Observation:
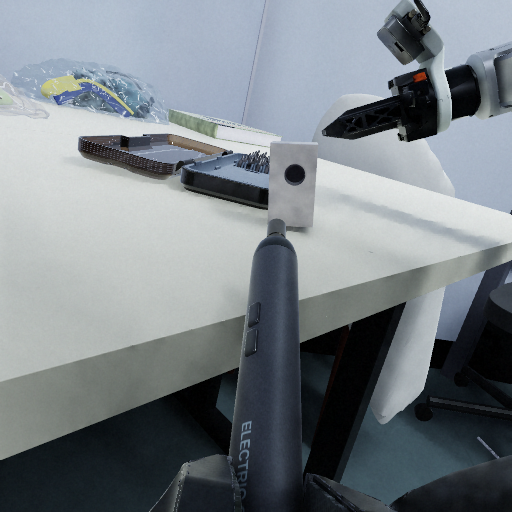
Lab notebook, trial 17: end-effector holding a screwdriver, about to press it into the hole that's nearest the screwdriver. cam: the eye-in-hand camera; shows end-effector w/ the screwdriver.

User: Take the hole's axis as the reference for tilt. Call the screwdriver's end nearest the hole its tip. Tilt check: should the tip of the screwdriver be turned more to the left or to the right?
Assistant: right
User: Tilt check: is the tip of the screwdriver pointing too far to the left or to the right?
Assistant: left
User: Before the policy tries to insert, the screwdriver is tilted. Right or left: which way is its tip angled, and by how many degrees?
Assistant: Left, 2 degrees
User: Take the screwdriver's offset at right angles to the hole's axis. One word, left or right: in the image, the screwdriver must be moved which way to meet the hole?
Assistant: right
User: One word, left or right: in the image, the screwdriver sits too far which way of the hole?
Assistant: left
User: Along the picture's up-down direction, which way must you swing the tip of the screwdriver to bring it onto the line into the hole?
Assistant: Downward
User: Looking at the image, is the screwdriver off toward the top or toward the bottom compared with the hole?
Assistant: It's off toward the bottom of the image.
